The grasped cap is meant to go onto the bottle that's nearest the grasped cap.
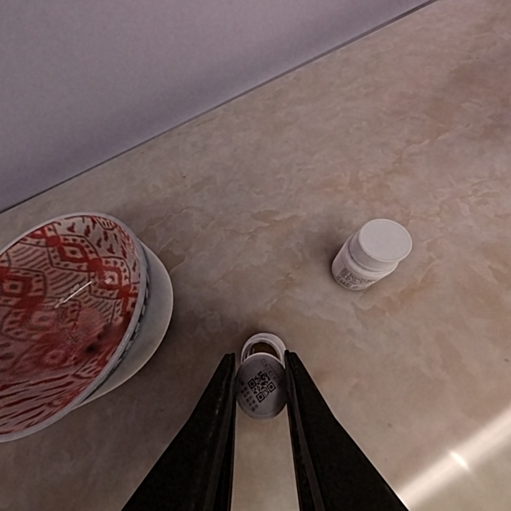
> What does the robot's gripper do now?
Tilt the grasped cap's back end 5° left and 4° toward the bottom of the picture, pivoting on its leading end. Shift the grasped cap 0.11 cm left and 0.84 cm toward the top of the picture. Then guide it straight on.

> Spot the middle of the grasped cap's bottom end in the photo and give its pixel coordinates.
(262, 381)

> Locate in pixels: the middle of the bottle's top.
(261, 361)

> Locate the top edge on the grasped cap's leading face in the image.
(261, 352)

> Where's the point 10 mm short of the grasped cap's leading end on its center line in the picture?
(261, 384)

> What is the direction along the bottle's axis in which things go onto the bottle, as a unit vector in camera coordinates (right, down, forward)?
[0.14, 0.38, 0.91]

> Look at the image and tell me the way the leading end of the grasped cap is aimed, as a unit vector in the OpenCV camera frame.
[0.04, 0.44, 0.90]

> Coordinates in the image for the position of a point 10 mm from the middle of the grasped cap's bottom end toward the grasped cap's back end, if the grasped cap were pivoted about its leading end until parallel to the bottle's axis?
(259, 386)

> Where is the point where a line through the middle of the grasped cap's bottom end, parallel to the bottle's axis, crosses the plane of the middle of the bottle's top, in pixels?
(263, 379)
